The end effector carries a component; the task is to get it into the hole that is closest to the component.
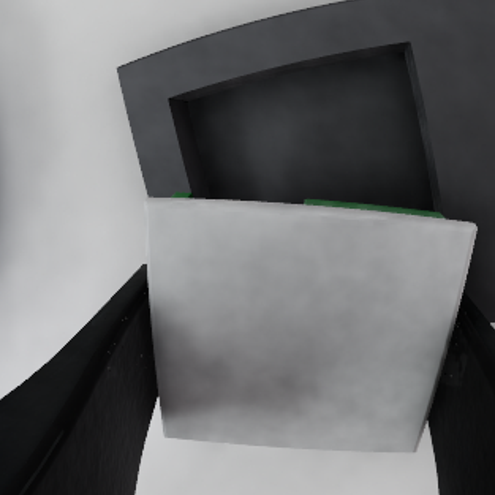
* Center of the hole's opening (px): (306, 161)
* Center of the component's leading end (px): (301, 296)
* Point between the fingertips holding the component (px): (301, 300)
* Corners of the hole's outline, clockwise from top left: (167, 98), (410, 41), (446, 237), (214, 277)
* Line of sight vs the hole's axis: 6°
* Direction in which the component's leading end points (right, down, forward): [0.02, -0.49, 0.87]
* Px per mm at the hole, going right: 4.3

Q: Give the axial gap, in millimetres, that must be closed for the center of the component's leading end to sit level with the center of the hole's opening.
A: Hard to tell when looking along the axis: roughly 2 to 14 mm. A look from the side would help.
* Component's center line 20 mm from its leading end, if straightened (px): (289, 330)

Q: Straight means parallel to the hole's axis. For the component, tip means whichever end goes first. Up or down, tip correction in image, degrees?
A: Down 7°

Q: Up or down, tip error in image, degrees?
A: Up 7°

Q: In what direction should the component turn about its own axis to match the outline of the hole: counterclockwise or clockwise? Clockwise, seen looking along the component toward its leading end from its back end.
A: Counterclockwise

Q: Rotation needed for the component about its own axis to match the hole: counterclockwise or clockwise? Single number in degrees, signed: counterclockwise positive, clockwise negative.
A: 17

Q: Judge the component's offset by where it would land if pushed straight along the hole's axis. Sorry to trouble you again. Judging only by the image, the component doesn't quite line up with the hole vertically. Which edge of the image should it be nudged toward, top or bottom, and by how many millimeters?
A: Top, 30 mm

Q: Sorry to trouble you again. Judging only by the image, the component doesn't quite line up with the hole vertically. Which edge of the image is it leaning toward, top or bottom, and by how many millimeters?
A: Bottom, 30 mm

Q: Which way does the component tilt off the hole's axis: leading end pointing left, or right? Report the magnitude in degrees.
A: Left, 7°

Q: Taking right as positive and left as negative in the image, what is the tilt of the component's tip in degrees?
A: -7°
